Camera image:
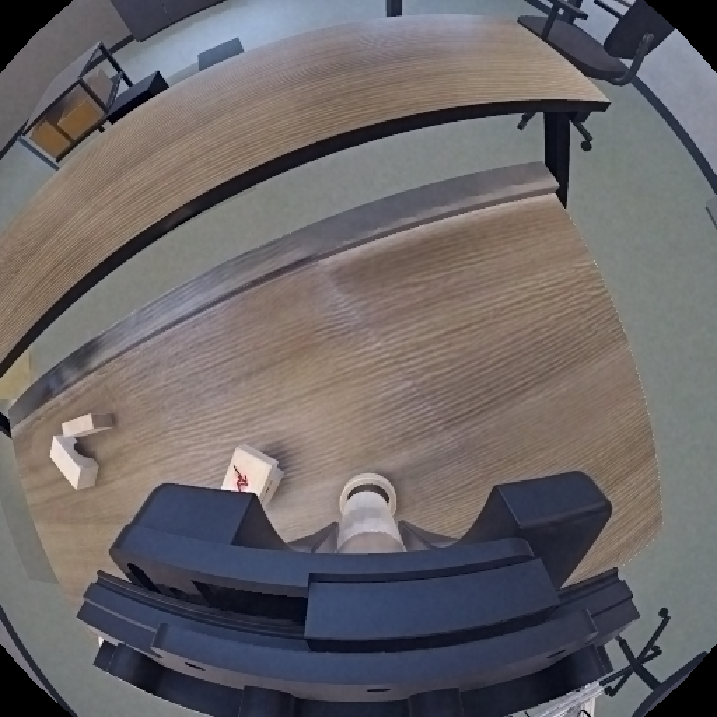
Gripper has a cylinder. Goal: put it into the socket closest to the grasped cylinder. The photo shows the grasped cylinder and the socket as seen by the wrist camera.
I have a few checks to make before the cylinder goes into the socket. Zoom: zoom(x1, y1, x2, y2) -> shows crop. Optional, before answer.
zoom(290, 470, 440, 620)
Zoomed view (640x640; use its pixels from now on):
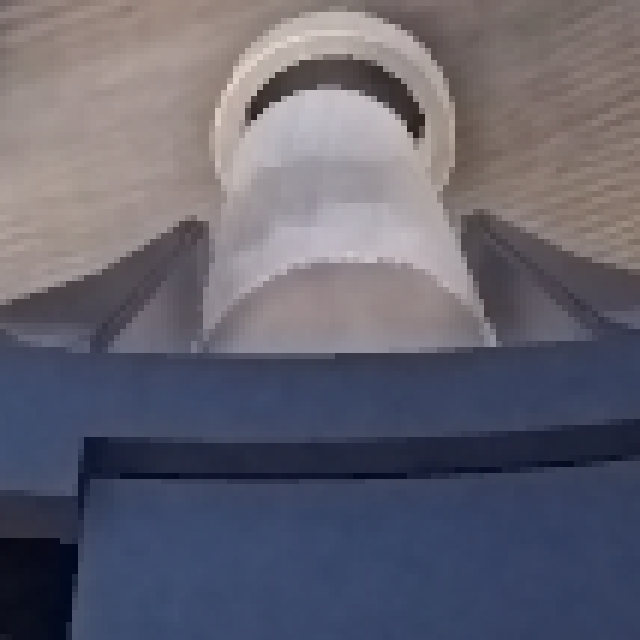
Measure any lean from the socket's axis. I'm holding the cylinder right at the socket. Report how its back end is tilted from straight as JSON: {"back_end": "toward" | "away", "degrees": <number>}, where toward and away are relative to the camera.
{"back_end": "toward", "degrees": 7}
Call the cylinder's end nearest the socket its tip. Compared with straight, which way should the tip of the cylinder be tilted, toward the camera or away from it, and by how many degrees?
Toward the camera, 7°
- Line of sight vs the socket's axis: 19 deg
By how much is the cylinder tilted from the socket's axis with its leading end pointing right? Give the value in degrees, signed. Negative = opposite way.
-2
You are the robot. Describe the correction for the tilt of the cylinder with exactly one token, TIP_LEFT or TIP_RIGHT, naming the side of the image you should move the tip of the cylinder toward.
TIP_RIGHT
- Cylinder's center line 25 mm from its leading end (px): (330, 219)
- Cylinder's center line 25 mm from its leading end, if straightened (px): (320, 238)
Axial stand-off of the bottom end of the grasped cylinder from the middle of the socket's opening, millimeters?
Unclear from this far: roughly 9 to 34 mm. A closer look would help.
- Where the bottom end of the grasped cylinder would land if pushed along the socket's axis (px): (331, 135)
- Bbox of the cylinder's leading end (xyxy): [231, 87, 422, 265]
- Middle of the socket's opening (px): (333, 144)
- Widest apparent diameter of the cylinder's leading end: 190 px
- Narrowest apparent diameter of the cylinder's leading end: 176 px
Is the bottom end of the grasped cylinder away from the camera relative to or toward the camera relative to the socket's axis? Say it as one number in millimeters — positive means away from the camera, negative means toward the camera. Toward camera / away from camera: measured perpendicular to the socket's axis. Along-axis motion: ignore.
-1.6
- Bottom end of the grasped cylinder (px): (327, 177)
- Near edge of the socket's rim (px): (341, 53)
